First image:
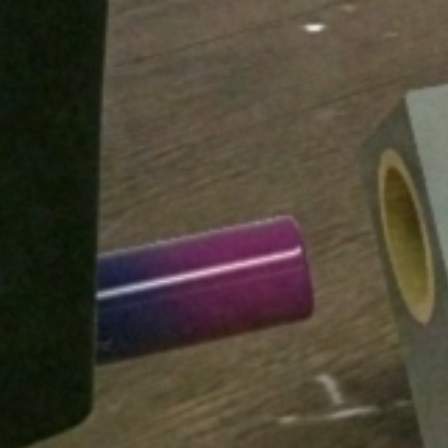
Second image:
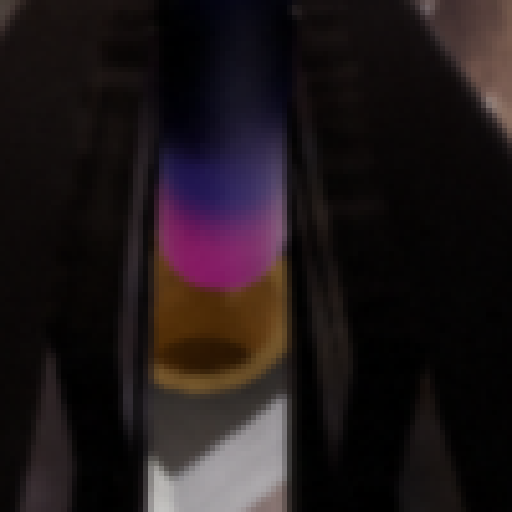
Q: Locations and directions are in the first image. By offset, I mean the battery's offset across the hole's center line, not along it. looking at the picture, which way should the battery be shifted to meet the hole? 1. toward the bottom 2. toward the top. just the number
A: 2

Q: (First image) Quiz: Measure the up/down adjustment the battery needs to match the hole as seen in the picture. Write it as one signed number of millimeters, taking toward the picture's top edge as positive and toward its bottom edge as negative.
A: +0.8 mm

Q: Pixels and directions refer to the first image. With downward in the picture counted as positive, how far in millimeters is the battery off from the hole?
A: +0.8 mm

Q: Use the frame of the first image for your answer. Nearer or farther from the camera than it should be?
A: farther

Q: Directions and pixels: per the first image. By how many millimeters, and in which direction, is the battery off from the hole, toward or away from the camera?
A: 2.6 mm away from the camera
